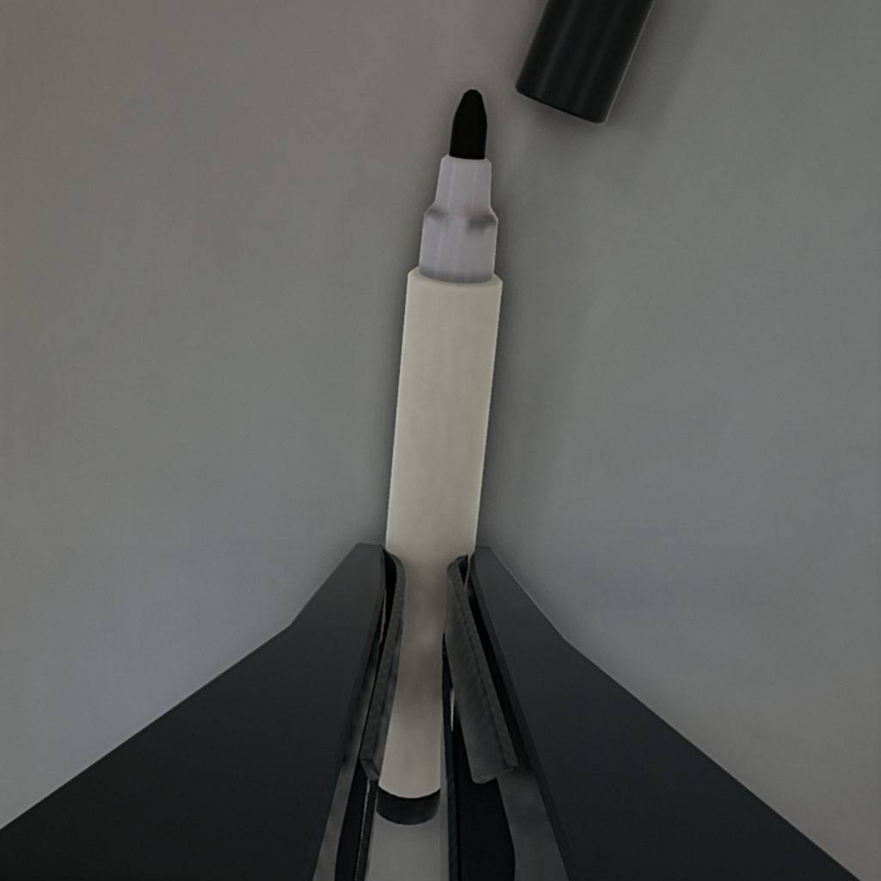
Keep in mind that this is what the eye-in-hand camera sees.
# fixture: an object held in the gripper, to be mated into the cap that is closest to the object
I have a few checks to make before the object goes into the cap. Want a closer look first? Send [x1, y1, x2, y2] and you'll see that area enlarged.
[240, 0, 670, 430]
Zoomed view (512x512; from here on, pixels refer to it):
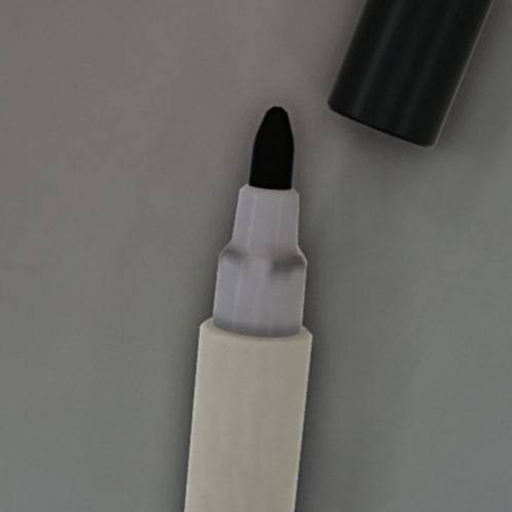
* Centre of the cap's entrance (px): [379, 127]
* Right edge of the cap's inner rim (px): [424, 145]
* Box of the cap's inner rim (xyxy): [334, 110, 424, 146]
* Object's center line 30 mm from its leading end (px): [247, 425]
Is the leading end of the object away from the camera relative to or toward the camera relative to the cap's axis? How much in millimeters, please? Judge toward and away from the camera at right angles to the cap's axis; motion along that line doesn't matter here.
Toward, 3.2 mm
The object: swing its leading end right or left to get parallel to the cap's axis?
Right
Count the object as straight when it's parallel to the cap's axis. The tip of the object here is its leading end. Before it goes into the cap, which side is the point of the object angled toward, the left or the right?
It's angled toward the left.
